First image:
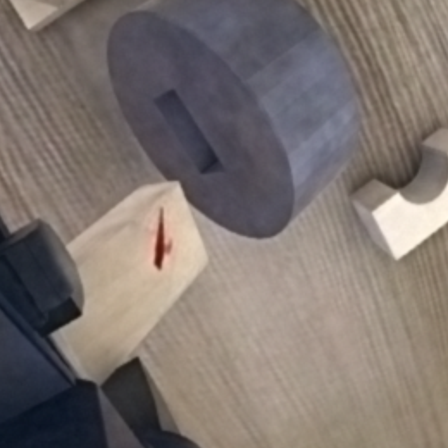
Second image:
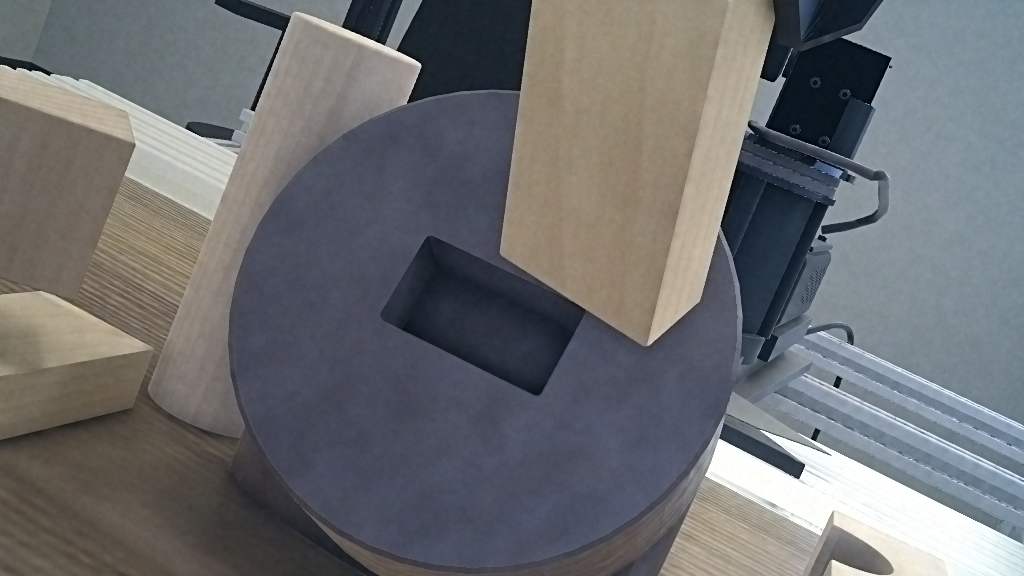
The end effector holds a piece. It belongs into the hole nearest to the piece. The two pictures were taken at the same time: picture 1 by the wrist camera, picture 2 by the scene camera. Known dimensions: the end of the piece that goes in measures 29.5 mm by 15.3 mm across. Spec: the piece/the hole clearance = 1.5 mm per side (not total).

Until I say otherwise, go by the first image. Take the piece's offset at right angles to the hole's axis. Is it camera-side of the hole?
Yes.
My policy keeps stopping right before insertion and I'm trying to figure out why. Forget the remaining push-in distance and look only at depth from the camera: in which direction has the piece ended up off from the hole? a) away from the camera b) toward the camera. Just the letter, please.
b
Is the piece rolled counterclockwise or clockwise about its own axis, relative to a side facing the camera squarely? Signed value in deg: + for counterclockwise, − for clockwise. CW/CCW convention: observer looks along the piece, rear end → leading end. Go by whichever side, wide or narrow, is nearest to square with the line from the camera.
-31
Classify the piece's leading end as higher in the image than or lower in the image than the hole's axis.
lower
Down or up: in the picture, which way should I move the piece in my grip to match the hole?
up
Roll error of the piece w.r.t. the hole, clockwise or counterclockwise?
clockwise
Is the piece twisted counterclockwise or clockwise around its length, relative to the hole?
clockwise
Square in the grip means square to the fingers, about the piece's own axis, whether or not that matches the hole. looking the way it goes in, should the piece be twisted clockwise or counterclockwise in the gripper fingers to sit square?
counterclockwise
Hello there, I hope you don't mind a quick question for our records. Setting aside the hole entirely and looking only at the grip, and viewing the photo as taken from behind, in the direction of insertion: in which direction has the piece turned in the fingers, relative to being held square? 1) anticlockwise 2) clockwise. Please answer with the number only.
2
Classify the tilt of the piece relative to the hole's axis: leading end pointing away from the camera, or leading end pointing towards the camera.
away
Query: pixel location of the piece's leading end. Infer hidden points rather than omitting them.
x=176, y=222
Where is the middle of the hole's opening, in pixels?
x=188, y=133
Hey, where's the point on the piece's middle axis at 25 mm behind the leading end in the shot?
x=132, y=266
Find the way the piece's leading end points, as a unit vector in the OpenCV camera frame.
[0.55, -0.43, 0.71]
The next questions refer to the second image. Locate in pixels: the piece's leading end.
x=598, y=279
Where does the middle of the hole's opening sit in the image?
x=482, y=313
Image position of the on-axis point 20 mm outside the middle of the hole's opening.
x=471, y=269
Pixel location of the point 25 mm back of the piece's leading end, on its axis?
x=624, y=153
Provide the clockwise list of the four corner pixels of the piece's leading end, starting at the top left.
x=497, y=256, x=555, y=214, x=701, y=301, x=646, y=350
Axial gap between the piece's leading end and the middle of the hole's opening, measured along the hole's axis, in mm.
23.6 mm
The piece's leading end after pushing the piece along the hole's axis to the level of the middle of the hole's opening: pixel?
x=599, y=330
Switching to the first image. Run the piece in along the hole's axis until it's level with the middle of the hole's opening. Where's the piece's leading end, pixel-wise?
x=227, y=180
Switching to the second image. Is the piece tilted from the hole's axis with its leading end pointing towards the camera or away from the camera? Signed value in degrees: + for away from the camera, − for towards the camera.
-24
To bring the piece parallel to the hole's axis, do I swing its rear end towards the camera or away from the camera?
towards
